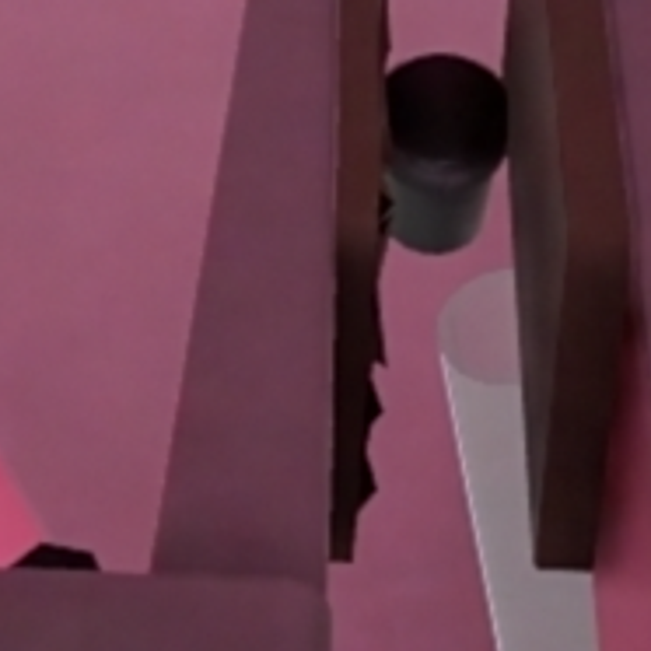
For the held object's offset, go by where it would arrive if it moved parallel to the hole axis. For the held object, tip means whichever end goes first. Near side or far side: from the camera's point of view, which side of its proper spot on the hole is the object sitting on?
Far side

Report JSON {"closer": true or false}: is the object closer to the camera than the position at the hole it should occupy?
{"closer": false}

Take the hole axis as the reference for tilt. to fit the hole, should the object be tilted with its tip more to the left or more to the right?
right

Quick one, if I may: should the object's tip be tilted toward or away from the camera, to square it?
Toward

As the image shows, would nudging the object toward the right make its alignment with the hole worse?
No

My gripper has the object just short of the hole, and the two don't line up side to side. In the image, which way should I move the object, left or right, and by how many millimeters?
Right, 3 mm

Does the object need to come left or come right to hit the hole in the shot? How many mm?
Right, 3 mm
